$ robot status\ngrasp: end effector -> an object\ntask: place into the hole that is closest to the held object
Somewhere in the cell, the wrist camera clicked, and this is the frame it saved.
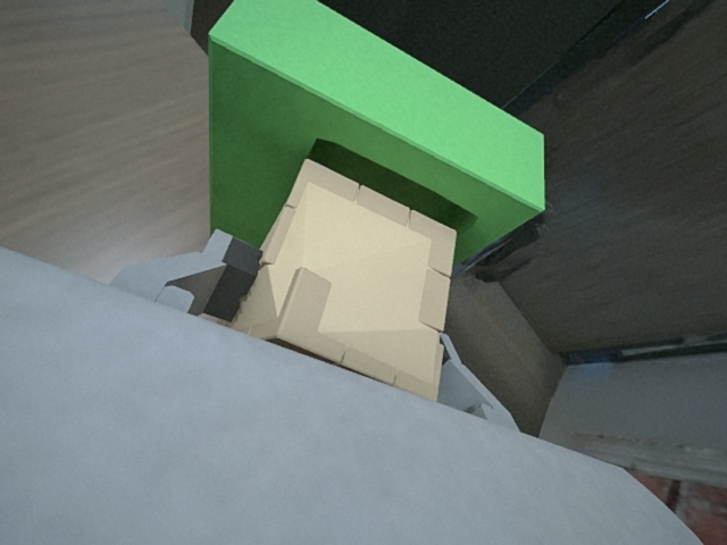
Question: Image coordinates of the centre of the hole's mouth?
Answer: (367, 224)

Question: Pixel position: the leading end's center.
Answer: (355, 233)

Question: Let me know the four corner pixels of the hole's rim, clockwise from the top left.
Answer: (313, 131), (485, 216), (400, 279), (278, 229)

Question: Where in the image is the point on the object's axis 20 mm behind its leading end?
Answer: (341, 279)

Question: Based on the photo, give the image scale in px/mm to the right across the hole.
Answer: 2.7

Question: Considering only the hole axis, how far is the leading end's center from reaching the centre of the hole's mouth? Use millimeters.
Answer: 3 mm

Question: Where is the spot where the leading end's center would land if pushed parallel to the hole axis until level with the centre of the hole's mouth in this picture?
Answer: (356, 227)

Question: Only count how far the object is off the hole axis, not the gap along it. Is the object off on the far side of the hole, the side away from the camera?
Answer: Yes

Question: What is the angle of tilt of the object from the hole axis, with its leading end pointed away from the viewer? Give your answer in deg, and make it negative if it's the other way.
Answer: -1

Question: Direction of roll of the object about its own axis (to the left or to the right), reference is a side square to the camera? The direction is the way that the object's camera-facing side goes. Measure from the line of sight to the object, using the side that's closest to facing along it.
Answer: Right

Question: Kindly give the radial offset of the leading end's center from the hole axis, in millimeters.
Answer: 6 mm
